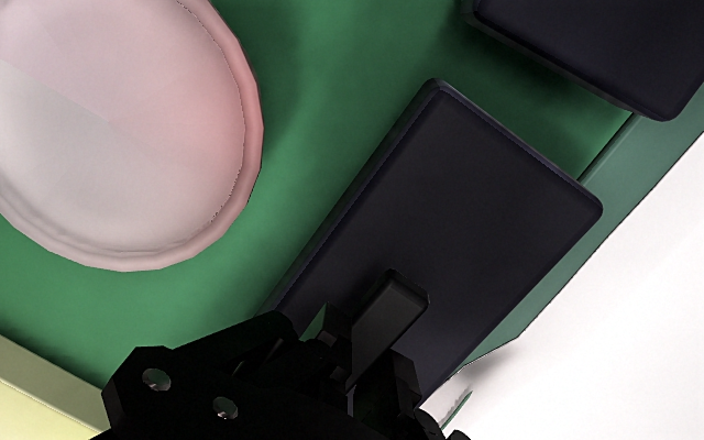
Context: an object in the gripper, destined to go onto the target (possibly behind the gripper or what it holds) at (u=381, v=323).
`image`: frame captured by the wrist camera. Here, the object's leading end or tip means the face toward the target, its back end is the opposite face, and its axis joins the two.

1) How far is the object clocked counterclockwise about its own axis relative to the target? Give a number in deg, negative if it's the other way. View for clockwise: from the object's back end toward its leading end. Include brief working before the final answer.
Across its leading end, its midline runs from [333, 328] to [372, 353]
Matched to the target, that would run from [333, 328] to [372, 352]
So it's rolled about 1° clockwise
Answer: -1

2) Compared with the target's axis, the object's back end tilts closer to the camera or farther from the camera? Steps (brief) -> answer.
If it were straight, the object would be seen about 34° from end-on
It's seen about 37° from end-on
Its back end leans 37 - 34 = 3° farther from the camera, so its leading end points closer to the camera
Answer: farther

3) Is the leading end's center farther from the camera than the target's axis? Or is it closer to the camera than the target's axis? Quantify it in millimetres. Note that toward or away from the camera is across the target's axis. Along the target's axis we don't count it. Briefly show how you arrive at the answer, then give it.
Leading end at [353, 340], target at [381, 323]
Gap along the axis ≈ 17.1 mm
Pushed straight on, it lands at [357, 310]
Its miss has a component of 11.0 px closer to the camera
Scale that way ≈ 2.76 px/mm
Offset = 11.0 / 2.76 = 4.0 mm
Answer: closer, 4.0 mm

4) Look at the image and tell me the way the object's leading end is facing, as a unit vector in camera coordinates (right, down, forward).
[0.08, -0.40, 0.91]
